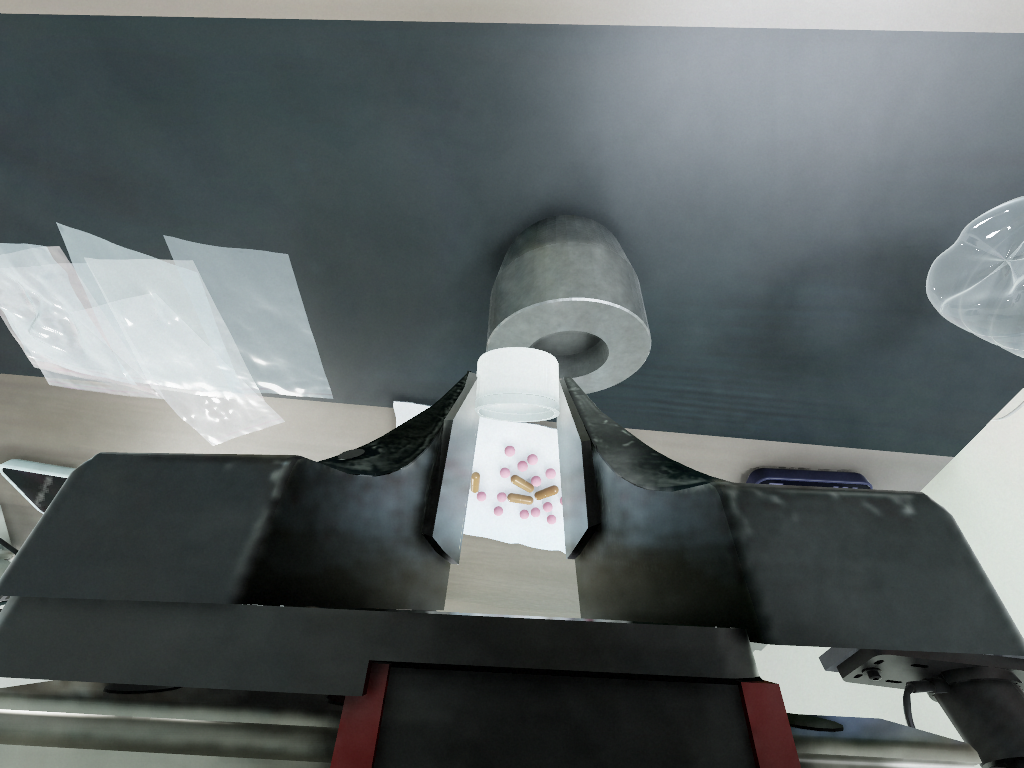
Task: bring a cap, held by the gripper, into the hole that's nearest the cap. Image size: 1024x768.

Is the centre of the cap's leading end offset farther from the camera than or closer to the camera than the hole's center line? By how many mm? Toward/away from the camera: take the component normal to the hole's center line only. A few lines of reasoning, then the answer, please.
Leading end at (517, 361), hole at (566, 356)
Gap along the axis ≈ 4.4 mm
Pushed straight in, it lands at (518, 352)
Its miss has a component of 5.9 px closer to the camera
Scale that way ≈ 1.48 px/mm
Offset = 5.9 / 1.48 = 4.0 mm
Final answer: 4.0 mm closer
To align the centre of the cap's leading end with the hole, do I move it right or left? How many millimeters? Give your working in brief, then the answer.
Leading end at (517, 361), hole at (566, 356)
Gap along the axis ≈ 4.4 mm
Pushed straight in, it lands at (518, 352)
Its miss has a component of 48.4 px left
Scale that way ≈ 2.51 px/mm
Offset = 48.4 / 2.51 = 19.3 mm
Final answer: 19.3 mm right
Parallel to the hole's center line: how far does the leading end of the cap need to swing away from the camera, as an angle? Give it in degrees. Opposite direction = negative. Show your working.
Leading end at (517, 361)
20 mm back along its center line: (516, 410)
If it were straight, that would be at (516, 406)
The difference has a component of 6.2 px farther from the camera
At about 1.28 px/mm, that's 6.2 / 1.28 = 4.8 mm
Its rear end leans asin(4.8 / 20) = 14° that way, so its leading end points closer to the camera
Final answer: +14
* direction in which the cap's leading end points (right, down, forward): [0.04, -0.95, 0.30]
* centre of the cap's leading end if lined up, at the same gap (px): (567, 365)
